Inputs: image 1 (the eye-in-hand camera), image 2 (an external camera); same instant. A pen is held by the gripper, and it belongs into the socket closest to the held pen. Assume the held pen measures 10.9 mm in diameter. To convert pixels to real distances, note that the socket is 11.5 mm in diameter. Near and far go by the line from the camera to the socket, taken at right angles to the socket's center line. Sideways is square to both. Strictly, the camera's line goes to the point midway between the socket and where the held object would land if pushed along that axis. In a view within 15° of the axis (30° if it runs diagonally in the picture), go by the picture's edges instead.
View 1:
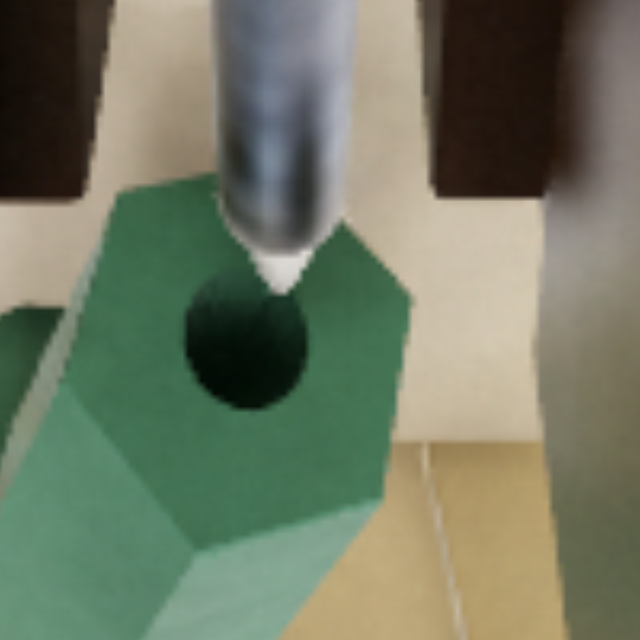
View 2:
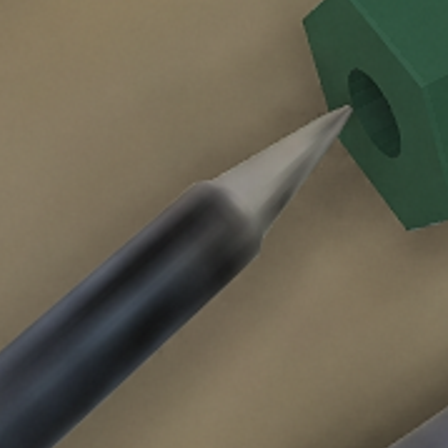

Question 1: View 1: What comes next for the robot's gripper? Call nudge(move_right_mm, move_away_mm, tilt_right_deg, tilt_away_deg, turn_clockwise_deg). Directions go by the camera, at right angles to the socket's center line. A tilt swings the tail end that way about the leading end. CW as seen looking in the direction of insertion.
nudge(-0.4, -4.9, 12, 11, 0)
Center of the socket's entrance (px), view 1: (246, 337)
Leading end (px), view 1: (281, 288)
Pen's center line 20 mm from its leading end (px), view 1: (282, 189)
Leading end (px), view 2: (349, 108)
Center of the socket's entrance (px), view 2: (374, 113)
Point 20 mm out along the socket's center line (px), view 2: (223, 189)
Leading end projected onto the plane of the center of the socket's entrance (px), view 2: (355, 105)
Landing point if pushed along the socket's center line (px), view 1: (278, 292)
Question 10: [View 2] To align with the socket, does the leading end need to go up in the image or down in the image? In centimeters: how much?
0.19 cm down
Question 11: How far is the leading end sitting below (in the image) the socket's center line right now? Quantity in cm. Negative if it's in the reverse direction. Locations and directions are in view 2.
-0.19
